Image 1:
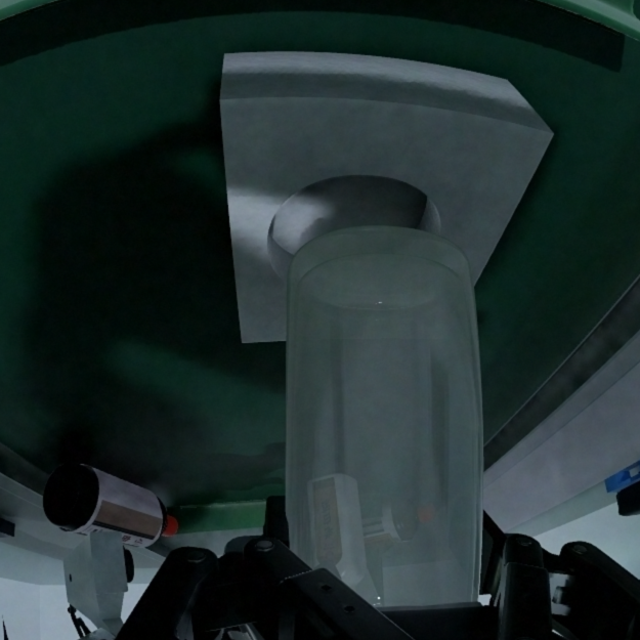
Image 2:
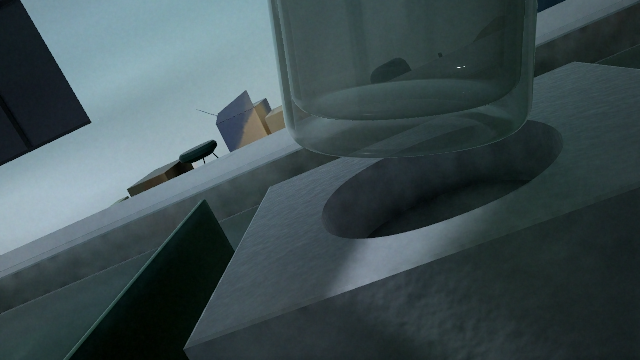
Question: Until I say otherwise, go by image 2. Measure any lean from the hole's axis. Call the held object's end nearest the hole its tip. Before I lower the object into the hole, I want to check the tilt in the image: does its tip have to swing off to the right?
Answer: Yes
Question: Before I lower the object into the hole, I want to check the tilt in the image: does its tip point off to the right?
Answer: No
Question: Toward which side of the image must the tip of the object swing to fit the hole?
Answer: Right
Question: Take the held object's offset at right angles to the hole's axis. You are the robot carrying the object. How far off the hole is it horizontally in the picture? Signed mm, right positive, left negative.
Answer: -2 mm
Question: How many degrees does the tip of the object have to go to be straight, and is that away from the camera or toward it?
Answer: 3°, toward the camera
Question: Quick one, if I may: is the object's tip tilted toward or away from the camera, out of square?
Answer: Away
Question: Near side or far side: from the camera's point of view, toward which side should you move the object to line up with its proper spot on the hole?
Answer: Near side
